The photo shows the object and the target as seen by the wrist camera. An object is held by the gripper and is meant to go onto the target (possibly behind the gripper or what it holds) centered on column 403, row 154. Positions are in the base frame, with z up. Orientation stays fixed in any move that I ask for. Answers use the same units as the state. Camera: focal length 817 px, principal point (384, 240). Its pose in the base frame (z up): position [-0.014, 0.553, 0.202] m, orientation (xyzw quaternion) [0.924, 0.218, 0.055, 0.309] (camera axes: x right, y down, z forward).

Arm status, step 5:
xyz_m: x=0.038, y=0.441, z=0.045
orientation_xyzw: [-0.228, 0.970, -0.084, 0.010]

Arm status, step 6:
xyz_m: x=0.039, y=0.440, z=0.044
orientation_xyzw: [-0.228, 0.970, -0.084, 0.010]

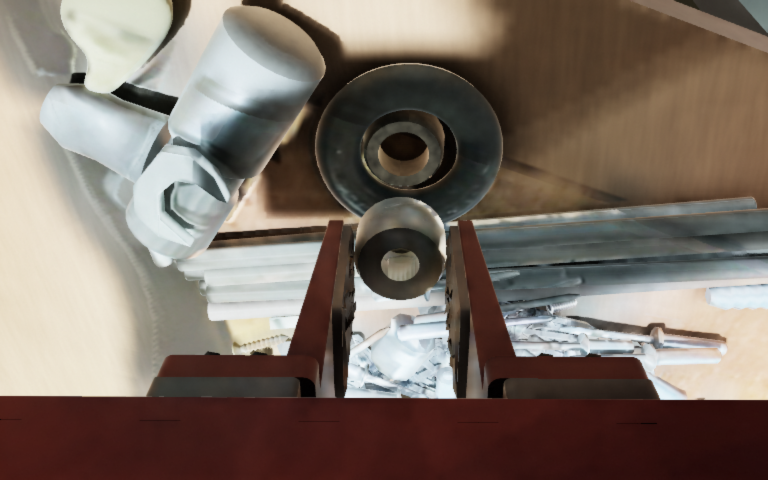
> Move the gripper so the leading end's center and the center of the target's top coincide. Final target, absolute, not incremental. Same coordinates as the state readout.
x=0.035, y=0.448, z=0.018
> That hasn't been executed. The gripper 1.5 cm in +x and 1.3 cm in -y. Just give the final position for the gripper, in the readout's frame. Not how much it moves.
x=0.054, y=0.427, z=0.044
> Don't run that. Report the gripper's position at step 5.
x=0.038, y=0.441, z=0.045
